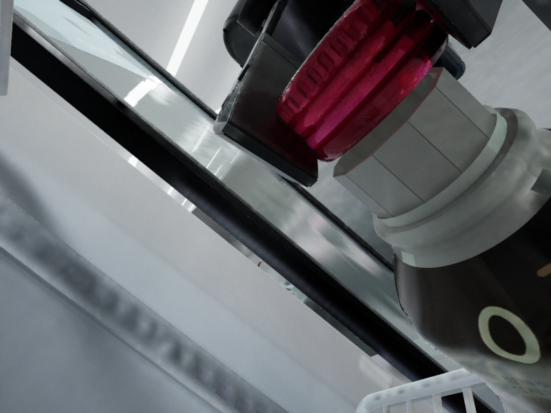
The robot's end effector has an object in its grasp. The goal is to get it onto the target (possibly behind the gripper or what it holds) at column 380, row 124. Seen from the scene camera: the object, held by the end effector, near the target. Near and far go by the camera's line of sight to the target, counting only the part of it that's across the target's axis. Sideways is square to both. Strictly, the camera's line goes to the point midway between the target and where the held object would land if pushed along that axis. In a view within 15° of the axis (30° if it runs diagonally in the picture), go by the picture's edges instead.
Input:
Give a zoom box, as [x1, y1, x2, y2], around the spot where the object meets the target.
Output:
[270, 0, 520, 250]
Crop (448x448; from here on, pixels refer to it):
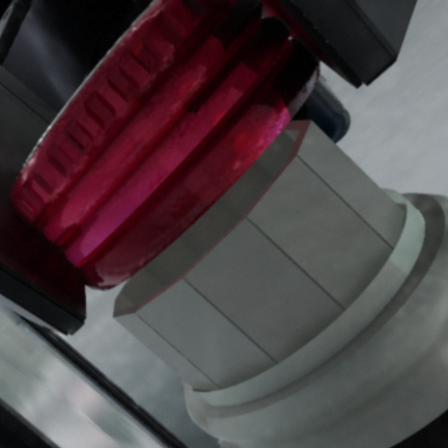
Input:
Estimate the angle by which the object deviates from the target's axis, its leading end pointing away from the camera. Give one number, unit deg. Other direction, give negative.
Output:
-1.2
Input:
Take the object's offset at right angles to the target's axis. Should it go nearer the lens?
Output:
Yes
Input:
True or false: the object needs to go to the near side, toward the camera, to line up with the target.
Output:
True
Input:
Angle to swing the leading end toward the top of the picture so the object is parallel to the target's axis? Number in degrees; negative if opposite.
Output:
+1.2
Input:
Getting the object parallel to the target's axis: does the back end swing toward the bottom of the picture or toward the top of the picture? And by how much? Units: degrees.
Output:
Down, 1.2°
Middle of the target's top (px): [198, 223]
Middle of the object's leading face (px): [196, 192]
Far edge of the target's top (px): [185, 208]
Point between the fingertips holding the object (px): [114, 164]
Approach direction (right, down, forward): [0.76, 0.64, 0.11]
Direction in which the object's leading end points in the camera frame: [0.74, 0.66, 0.10]
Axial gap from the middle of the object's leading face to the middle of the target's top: 2.6 mm
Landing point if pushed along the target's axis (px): [210, 205]
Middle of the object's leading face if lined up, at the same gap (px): [183, 210]
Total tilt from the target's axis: 1.7°
